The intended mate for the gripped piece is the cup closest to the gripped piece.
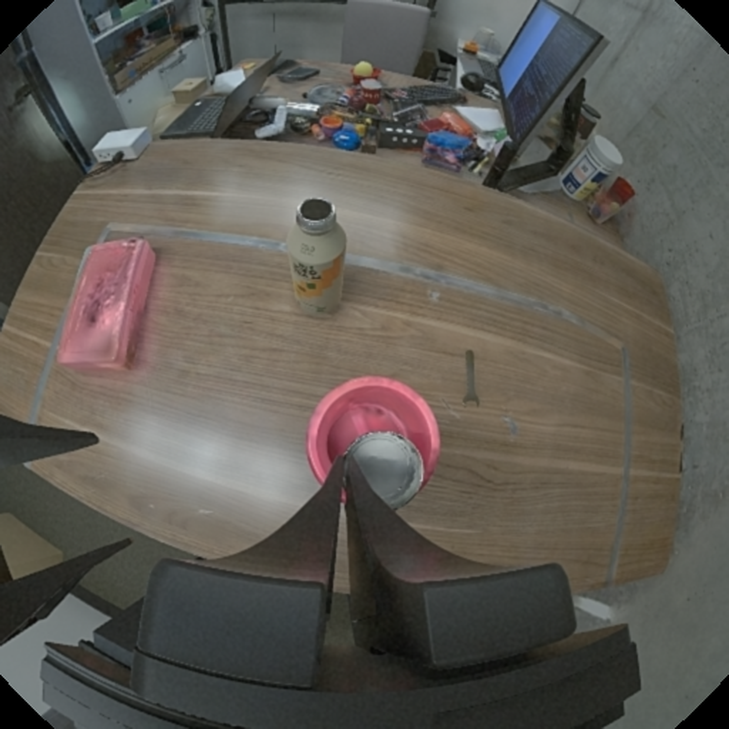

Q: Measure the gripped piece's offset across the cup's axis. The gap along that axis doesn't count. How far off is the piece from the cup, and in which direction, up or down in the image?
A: 12.9 mm down
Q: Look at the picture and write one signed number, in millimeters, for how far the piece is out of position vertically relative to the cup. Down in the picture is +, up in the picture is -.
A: +12.9 mm
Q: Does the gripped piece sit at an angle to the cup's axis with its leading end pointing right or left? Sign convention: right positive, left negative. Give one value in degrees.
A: 1
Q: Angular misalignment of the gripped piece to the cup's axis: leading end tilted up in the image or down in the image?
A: Up
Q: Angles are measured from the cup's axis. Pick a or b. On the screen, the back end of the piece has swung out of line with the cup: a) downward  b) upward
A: a
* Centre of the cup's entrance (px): (375, 442)
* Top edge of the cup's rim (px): (375, 385)
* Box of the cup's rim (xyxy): [316, 385, 431, 499]
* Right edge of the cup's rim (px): (431, 441)
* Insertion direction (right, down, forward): [-0.11, 0.27, 0.96]
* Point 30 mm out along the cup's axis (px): (385, 439)
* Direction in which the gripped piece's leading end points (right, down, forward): [-0.09, 0.16, 0.98]
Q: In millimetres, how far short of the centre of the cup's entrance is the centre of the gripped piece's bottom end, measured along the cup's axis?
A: Unclear from nearly end-on: probably 0 to 18 mm. A look from the side would settle it.
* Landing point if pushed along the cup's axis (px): (376, 467)
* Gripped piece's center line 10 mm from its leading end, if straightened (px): (381, 468)
